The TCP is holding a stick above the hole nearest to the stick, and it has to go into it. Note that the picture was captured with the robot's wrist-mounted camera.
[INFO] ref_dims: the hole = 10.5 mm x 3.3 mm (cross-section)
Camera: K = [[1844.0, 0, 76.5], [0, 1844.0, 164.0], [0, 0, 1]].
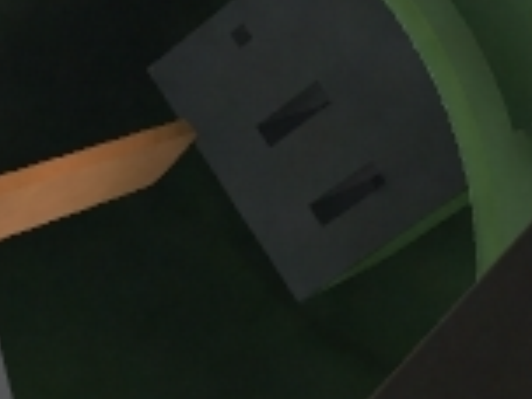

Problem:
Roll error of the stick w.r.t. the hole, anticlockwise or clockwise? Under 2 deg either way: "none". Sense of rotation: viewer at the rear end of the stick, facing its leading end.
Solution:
Anticlockwise
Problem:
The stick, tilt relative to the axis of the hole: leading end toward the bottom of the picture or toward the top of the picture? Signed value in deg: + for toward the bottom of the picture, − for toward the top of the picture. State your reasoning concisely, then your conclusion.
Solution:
Leading end at (172, 150)
30 mm back along its center line: (28, 198)
If it were straight, that would be at (31, 194)
The difference has a component of 3.0 px toward the bottom of the picture
At about 9.94 px/mm, that's 3.0 / 9.94 = 0.3 mm
Its rear end leans asin(0.3 / 30) = 1° that way, so its leading end points toward the top of the picture
So: -1
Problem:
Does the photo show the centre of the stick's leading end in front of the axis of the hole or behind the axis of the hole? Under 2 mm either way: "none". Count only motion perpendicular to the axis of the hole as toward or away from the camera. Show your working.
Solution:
Leading end at (172, 150), hole at (293, 114)
Gap along the axis ≈ 25.1 mm
Pushed straight in, it lands at (267, 120)
Its miss has a component of 26.9 px away from the viewer
Scale that way ≈ 7.21 px/mm
Offset = 26.9 / 7.21 = 3.7 mm
So: Behind
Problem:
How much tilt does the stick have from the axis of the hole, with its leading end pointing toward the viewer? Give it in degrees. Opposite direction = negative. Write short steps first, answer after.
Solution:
Leading end at (172, 150)
30 mm back along its center line: (28, 198)
If it were straight, that would be at (31, 194)
The difference has a component of 3.6 px away from the viewer
At about 8.21 px/mm, that's 3.6 / 8.21 = 0.4 mm
Its rear end leans asin(0.4 / 30) = 1° that way, so its leading end points toward the viewer
So: 1
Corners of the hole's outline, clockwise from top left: (255, 126), (317, 79), (332, 102), (270, 148)
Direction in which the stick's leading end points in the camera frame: [0.53, -0.17, 0.83]
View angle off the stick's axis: 31 deg
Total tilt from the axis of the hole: 1 deg
